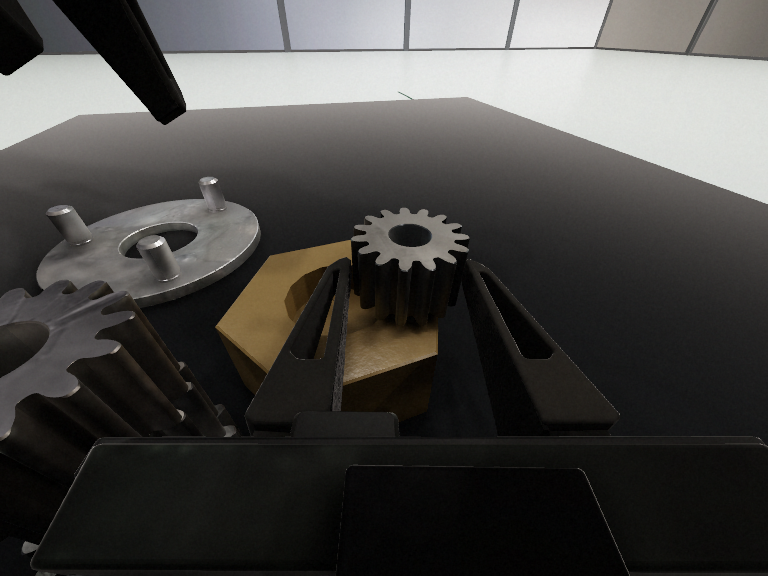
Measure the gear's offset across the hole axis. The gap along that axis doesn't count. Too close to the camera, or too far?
Too close.
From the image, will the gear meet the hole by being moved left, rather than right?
Yes
